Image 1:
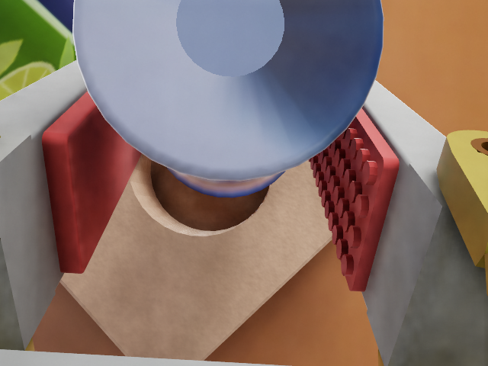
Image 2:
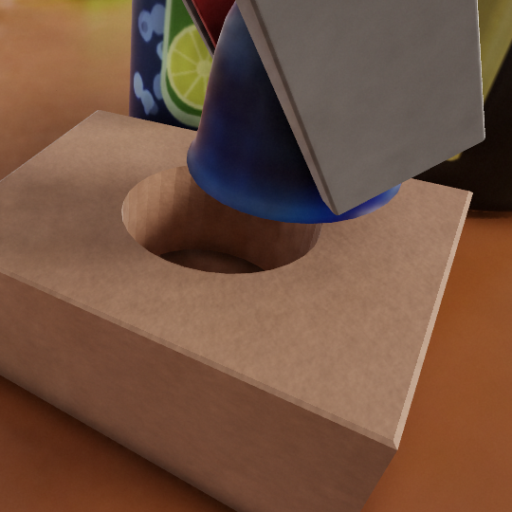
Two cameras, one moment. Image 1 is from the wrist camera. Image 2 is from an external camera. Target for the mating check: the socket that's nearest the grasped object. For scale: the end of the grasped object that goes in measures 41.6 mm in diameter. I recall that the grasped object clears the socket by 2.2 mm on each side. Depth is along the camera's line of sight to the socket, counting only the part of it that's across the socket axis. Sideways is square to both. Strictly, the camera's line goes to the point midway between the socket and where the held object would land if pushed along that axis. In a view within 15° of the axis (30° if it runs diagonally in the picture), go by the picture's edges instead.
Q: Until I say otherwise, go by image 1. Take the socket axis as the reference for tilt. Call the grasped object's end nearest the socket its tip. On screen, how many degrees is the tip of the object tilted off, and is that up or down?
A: 2.4°, up
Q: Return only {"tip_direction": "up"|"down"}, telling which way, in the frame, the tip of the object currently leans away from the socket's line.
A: {"tip_direction": "up"}
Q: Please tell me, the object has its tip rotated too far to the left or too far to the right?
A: Too far to the left.
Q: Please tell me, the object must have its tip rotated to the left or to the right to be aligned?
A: To the right.
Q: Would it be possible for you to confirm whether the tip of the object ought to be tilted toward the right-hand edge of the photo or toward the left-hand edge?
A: It ought to be tilted toward the right-hand edge.
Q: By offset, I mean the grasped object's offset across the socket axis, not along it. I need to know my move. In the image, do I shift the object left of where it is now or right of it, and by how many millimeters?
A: Left of it, 9.4 mm
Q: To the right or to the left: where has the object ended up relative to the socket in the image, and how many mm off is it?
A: To the right, 9.4 mm
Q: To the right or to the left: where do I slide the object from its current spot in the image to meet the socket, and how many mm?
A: To the left, 9.4 mm
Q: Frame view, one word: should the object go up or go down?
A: down
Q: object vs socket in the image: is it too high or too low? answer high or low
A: high
